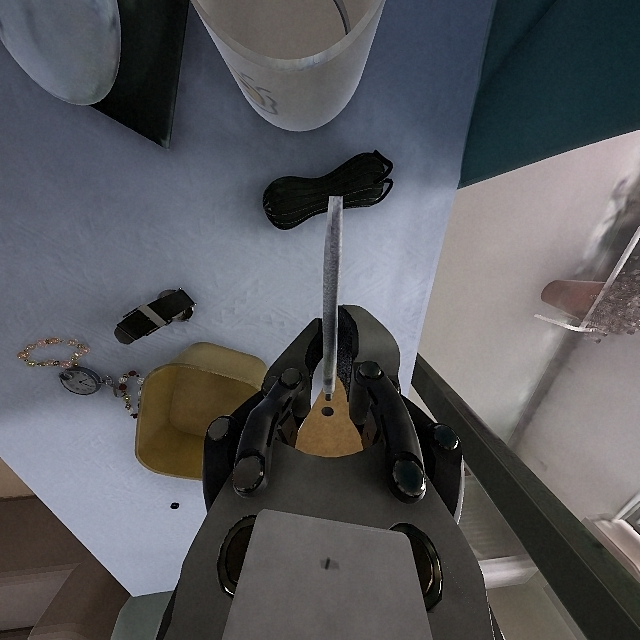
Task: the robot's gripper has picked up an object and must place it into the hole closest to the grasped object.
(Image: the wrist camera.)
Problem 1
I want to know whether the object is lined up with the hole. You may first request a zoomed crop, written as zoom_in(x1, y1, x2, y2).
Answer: zoom_in(270, 350, 370, 450)
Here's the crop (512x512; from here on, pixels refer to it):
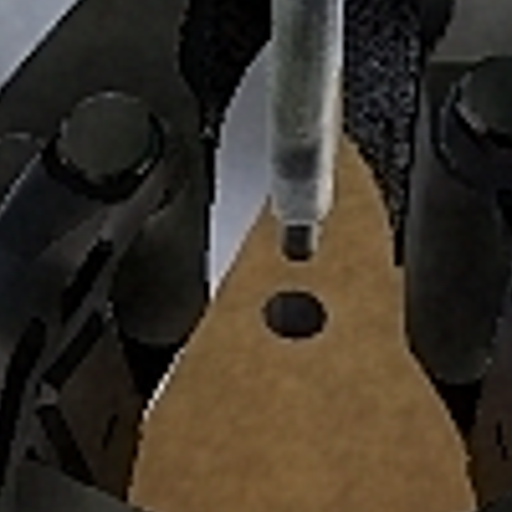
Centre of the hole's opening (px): (295, 314)
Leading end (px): (298, 246)
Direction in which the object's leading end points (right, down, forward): [0.00, 0.85, 0.52]
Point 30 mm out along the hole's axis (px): (305, 173)
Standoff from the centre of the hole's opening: 19 mm
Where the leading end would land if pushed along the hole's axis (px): (292, 332)
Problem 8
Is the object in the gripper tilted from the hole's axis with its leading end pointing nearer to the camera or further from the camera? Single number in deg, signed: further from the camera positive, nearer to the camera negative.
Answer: +9
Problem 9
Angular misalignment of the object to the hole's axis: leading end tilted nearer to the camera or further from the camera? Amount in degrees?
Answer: 9° further
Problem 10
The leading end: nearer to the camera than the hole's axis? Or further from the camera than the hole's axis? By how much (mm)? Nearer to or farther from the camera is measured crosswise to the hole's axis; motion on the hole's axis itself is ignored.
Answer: 4 mm nearer
